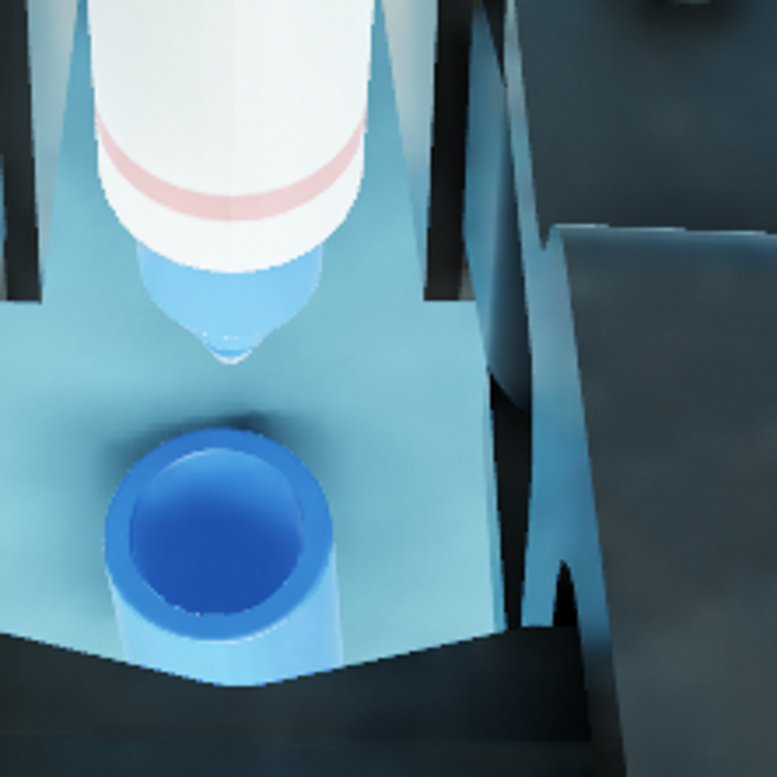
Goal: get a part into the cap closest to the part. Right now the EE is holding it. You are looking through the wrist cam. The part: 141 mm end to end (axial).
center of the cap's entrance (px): [217, 530]
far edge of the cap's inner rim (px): [207, 453]
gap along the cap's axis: 0.0239 m
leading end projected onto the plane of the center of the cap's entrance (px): [252, 527]
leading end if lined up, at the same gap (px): [192, 358]
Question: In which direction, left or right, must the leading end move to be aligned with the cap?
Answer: left
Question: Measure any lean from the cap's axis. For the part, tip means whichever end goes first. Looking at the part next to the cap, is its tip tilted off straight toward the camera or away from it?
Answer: Its tip is tilted off away from the camera.
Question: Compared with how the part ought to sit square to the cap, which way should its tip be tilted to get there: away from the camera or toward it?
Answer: Toward it
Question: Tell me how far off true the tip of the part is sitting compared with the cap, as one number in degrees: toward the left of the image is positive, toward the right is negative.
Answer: 4°
